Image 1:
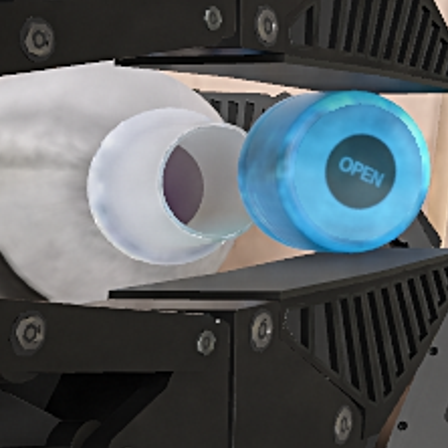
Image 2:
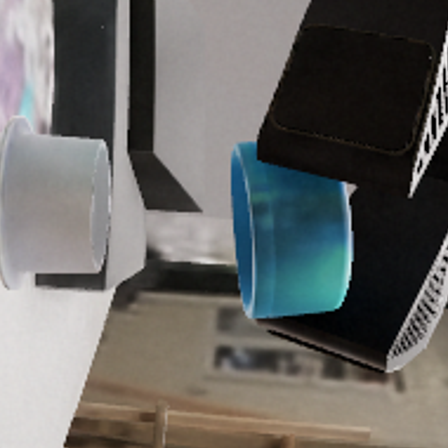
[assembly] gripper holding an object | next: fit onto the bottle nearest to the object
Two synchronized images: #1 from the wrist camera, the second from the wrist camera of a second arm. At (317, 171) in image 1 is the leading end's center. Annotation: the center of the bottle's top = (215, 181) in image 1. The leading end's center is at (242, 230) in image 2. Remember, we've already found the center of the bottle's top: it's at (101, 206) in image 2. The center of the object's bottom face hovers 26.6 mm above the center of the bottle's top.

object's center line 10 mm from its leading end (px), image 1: (342, 171)
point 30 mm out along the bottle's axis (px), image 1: (304, 172)
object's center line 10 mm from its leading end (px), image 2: (296, 226)
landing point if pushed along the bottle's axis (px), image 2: (97, 222)
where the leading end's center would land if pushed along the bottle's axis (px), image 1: (239, 179)

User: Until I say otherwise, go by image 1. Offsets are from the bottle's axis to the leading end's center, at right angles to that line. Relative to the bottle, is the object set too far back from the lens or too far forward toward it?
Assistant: Too far back from the lens, 5 mm.

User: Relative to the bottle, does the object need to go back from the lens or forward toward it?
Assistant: Forward toward the lens, 5 mm.

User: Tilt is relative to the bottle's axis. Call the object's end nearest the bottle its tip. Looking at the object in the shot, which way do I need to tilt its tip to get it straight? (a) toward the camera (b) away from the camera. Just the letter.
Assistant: a

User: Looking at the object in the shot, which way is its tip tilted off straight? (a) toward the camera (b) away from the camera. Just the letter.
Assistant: b

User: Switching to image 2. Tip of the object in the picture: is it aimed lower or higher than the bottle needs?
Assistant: lower
